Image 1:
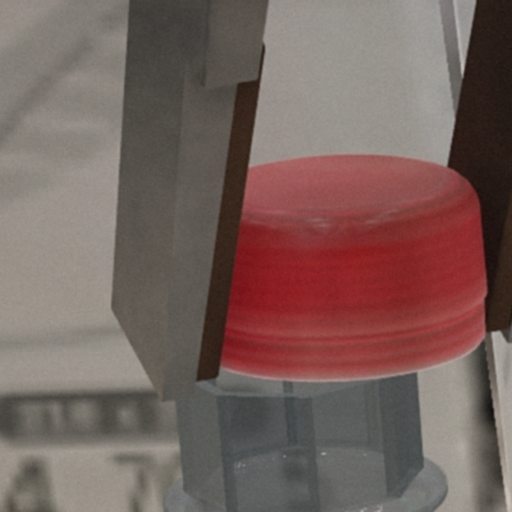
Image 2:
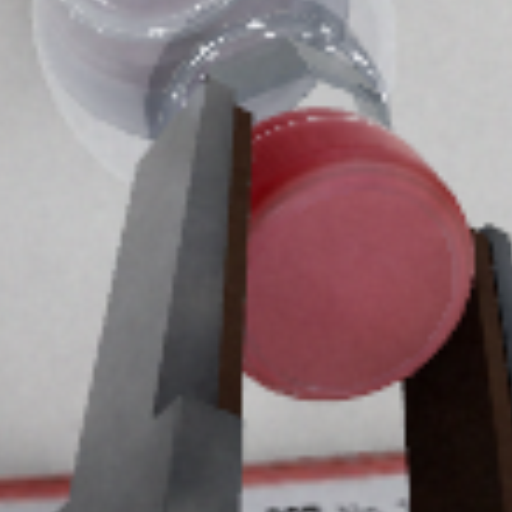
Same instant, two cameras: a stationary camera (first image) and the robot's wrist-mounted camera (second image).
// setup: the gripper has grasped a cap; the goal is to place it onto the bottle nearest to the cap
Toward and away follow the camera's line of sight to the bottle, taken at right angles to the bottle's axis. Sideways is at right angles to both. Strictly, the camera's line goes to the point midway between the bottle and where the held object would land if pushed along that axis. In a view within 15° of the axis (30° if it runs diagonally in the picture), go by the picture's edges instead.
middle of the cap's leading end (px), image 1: (342, 342)
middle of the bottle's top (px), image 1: (294, 360)
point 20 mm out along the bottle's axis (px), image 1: (280, 187)
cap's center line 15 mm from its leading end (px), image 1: (335, 210)
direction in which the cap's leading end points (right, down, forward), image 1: [0.05, 0.95, 0.30]
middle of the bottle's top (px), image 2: (301, 169)
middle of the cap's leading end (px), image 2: (307, 228)
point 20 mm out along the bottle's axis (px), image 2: (340, 235)
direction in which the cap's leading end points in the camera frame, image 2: [-0.24, -0.40, 0.89]
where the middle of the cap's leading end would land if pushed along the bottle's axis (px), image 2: (302, 218)
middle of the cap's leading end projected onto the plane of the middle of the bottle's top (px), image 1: (344, 367)

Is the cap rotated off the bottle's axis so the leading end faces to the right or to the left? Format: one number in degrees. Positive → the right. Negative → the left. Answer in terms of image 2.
-2

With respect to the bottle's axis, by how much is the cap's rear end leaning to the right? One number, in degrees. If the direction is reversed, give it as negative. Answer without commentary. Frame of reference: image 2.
2

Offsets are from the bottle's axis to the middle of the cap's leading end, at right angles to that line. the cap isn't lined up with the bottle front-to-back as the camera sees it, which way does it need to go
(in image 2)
forward, toward the camera
